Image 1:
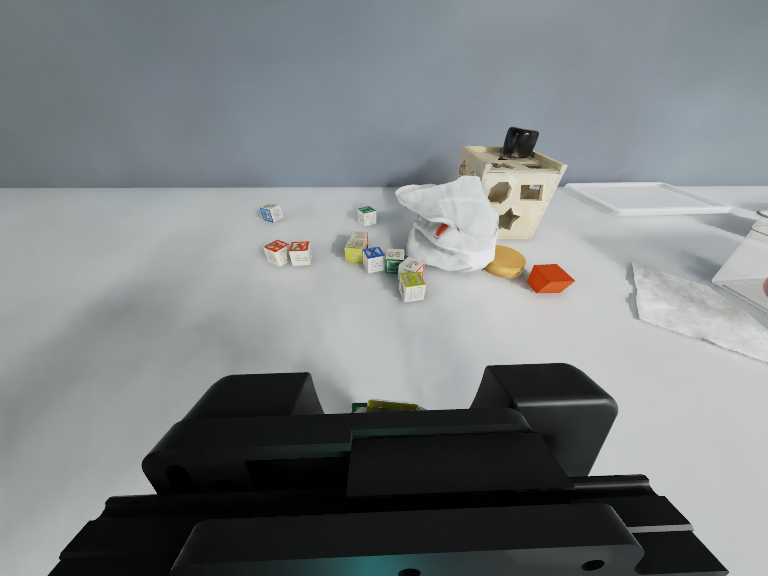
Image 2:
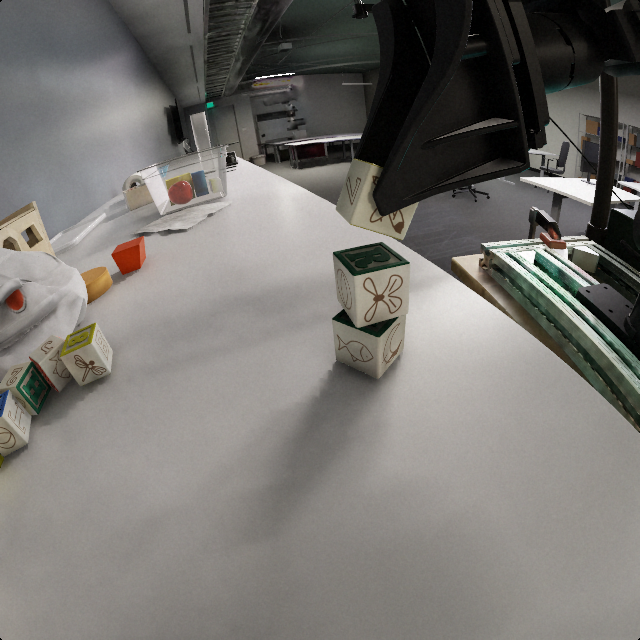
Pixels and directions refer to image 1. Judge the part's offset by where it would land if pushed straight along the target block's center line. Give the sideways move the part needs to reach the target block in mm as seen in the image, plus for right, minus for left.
-12.9 mm
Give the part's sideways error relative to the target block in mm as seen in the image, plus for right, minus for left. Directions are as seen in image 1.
+12.9 mm
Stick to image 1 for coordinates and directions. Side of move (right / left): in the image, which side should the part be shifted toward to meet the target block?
Left
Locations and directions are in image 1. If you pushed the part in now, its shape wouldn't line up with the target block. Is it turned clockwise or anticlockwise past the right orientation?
It's turned clockwise past it.
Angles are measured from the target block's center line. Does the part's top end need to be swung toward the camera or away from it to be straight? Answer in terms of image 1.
The top end needs to be swung away from the camera.
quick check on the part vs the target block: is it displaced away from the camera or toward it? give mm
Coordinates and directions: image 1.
toward the camera, 4.4 mm
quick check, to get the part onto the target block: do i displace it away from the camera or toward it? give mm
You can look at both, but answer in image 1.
away from the camera, 4.4 mm
